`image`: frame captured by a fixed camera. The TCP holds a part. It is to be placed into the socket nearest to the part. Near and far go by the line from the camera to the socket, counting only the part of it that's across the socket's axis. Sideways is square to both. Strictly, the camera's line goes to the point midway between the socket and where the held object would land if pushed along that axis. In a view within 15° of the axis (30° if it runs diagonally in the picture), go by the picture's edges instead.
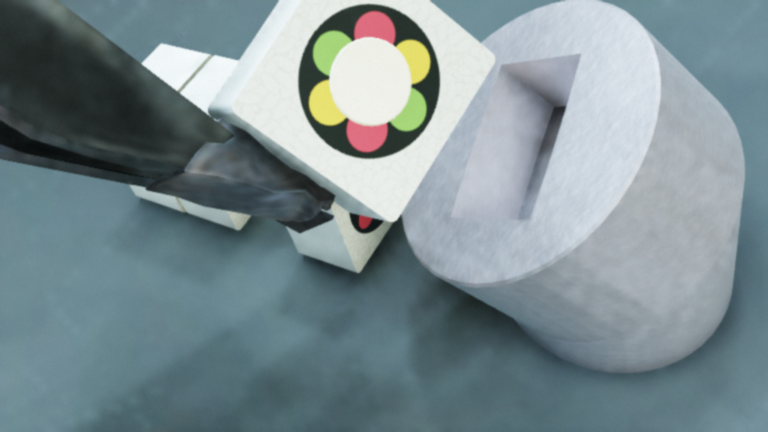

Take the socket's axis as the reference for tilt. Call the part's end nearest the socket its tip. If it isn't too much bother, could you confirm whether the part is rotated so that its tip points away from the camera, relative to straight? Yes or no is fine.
No

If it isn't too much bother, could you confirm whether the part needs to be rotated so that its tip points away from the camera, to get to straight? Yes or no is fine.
Yes

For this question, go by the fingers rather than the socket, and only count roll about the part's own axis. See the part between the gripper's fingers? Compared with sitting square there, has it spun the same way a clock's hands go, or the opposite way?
It has spun the same way as a clock's hands, by 11°.

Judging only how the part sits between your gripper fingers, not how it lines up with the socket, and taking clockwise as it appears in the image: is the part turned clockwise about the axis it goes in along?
Yes

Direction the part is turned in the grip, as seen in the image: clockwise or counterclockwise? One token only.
clockwise

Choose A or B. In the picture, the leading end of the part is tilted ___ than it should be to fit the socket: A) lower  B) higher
A

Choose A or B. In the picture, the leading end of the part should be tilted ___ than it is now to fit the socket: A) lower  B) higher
B

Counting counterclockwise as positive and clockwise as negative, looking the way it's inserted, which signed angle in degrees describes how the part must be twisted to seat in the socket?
11°

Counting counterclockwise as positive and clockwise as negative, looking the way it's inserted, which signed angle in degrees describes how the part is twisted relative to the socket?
-11°

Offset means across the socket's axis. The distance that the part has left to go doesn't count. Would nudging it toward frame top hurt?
No

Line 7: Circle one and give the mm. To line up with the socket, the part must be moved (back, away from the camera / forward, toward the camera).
Back, away from the camera, 17.0 mm

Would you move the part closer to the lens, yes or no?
No

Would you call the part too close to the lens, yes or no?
Yes
